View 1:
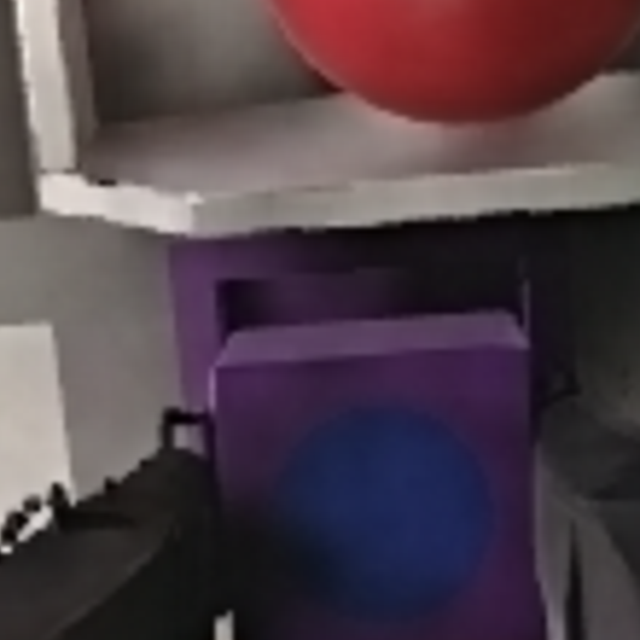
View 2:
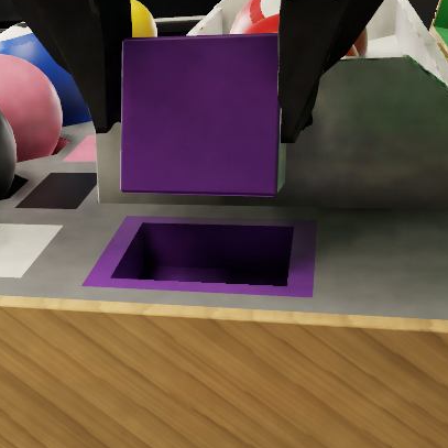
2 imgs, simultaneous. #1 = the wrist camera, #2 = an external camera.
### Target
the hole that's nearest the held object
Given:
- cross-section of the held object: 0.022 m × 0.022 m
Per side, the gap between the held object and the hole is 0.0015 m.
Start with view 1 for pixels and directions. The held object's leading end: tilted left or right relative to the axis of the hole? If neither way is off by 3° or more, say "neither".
neither
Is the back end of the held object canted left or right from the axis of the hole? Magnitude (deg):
0°
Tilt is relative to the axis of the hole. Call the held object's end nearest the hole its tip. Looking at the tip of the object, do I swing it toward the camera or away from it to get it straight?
Toward
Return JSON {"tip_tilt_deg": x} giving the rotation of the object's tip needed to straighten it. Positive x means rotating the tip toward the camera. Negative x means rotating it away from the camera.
{"tip_tilt_deg": 13}
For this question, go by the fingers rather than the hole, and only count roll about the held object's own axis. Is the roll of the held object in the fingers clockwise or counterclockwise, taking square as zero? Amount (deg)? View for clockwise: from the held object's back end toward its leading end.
1° counterclockwise
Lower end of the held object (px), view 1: [381, 460]
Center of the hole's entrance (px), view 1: [379, 415]
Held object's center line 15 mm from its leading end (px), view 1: [382, 495]
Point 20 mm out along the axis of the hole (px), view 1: [382, 516]
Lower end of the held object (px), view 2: [206, 189]
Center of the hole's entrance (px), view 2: [206, 251]
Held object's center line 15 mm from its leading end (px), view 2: [208, 89]
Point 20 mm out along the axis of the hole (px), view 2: [204, 124]
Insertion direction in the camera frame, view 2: [0.09, 0.93, 0.34]
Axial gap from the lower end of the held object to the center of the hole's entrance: 10 mm
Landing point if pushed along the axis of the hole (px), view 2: [206, 250]
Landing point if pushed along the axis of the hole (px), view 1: [380, 412]
